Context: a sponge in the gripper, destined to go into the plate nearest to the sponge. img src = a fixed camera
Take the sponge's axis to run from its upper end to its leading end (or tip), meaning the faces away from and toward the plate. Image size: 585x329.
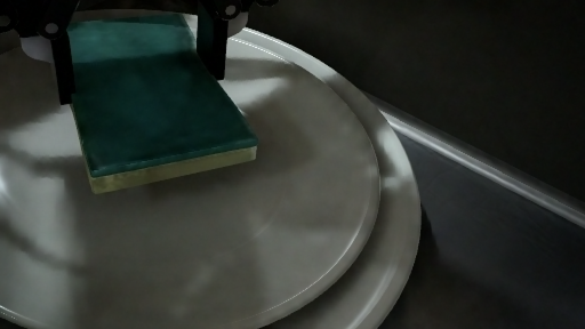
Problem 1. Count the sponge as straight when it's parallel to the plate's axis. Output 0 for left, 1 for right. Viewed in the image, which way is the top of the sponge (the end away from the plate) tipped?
0

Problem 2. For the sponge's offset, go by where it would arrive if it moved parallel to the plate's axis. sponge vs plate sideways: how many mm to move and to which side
8.5 mm, right

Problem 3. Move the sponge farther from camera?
No

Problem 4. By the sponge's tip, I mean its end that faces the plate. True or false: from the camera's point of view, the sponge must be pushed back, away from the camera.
False

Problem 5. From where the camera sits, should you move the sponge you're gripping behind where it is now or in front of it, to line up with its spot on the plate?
In front
